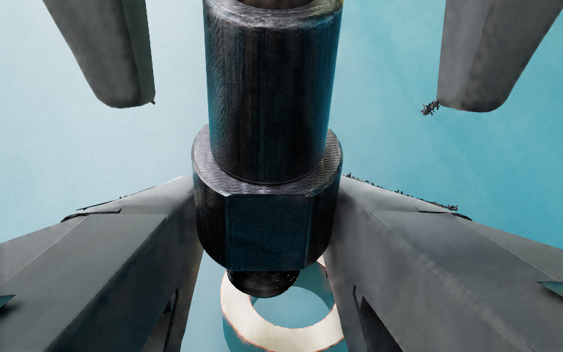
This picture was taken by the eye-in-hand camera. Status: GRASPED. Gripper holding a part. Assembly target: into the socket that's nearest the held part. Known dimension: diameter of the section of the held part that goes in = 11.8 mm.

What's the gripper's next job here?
Shift the part 5 mm right and 2 mm to the far side. Then guide it straight in.
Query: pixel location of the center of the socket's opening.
(292, 289)
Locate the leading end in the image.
(261, 272)
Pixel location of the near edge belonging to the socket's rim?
(292, 328)
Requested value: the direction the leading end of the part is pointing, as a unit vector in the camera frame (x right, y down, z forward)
[-0.05, 0.73, 0.68]
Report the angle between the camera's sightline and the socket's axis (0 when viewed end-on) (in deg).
35°
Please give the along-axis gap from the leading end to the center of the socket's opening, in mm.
7 mm
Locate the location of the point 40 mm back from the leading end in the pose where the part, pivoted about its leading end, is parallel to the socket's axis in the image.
(262, 62)
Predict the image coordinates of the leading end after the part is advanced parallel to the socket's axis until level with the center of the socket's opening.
(261, 296)
